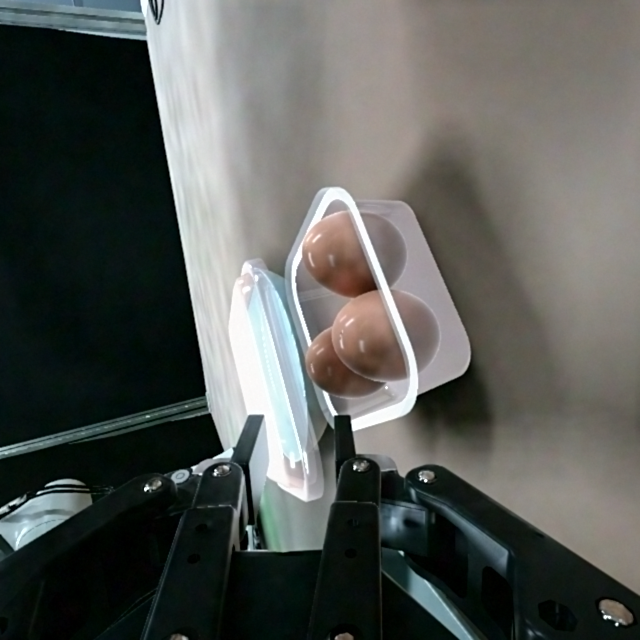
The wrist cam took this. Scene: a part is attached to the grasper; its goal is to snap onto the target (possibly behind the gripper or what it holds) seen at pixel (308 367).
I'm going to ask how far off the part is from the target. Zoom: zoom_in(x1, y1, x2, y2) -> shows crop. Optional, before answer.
zoom_in(110, 180, 470, 540)
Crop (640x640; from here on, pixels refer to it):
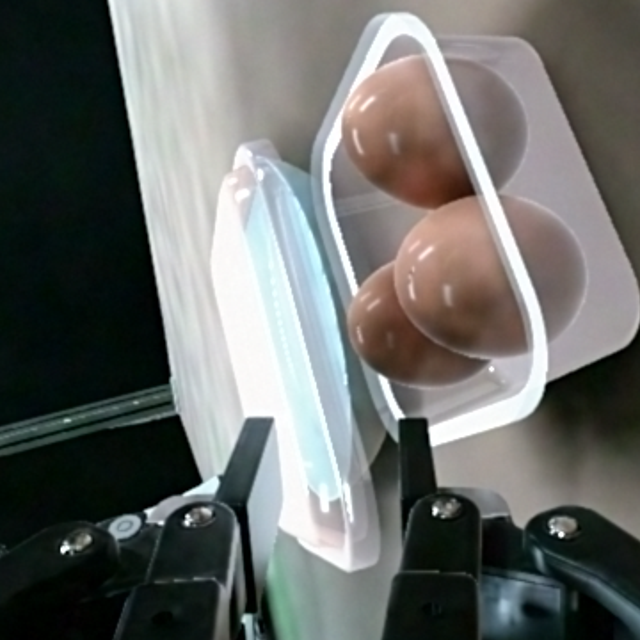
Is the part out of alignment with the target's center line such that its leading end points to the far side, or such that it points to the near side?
Near side
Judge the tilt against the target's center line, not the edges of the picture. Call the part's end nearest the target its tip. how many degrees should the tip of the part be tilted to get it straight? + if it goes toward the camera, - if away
-4°
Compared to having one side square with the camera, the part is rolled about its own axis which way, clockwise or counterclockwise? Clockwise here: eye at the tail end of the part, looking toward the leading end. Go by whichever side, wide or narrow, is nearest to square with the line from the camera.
Counterclockwise
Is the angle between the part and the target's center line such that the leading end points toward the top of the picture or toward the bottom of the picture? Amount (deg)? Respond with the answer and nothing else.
0°
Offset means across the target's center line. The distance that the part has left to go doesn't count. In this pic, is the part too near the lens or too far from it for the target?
Too far
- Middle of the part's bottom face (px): (293, 359)
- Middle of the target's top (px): (352, 333)
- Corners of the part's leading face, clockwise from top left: (268, 103), (399, 578), (311, 538), (236, 242)
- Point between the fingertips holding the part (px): (339, 461)
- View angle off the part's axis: 80°
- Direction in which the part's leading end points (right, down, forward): [0.93, -0.20, 0.32]
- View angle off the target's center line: 71°
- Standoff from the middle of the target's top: 18 mm
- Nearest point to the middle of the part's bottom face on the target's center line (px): (293, 348)
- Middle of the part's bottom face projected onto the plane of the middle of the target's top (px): (352, 344)
